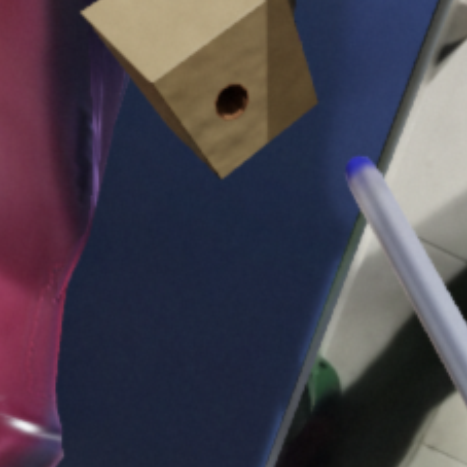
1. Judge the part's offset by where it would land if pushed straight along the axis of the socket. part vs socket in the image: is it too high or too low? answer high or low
high
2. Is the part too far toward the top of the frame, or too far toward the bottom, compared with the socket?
Too far toward the top
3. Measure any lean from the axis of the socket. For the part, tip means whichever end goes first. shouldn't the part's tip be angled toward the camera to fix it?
yes
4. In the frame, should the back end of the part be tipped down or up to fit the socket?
up
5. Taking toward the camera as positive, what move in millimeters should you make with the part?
3.6 mm
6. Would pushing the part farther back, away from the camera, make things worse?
Yes
